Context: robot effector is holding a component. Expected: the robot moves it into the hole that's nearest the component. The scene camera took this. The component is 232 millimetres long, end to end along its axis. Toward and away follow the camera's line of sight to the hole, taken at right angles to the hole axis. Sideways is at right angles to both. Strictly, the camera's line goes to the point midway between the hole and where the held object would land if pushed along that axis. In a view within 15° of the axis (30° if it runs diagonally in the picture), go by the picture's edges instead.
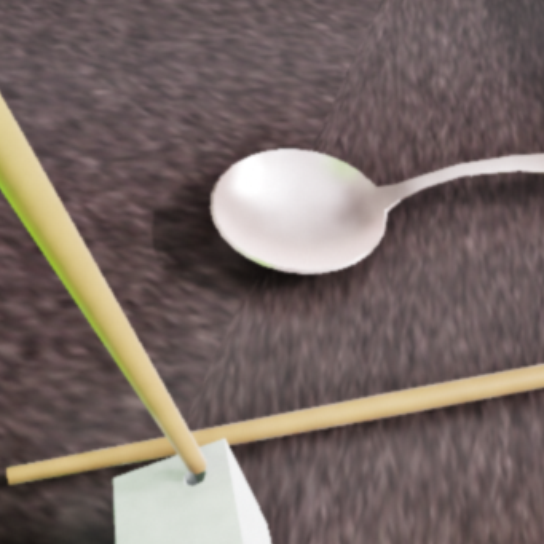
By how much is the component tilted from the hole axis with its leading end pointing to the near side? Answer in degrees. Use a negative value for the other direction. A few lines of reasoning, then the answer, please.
If it were straight, the component would be seen about 49° from end-on
It's seen about 30° from end-on
Its tail end leans 49 - 30 = 19° to the near side, so its leading end points to the far side
So: -19
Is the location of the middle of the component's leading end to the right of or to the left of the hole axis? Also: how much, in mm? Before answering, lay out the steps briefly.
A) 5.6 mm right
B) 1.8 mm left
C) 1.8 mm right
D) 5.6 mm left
Leading end at (197, 465), hole at (194, 476)
Gap along the axis ≈ 1.7 mm
Pushed straight in, it lands at (200, 470)
Its miss has a component of 7.9 px right
Scale that way ≈ 4.51 px/mm
Offset = 7.9 / 4.51 = 1.8 mm
So: C
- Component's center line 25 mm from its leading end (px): (165, 412)
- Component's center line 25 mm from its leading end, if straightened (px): (154, 384)
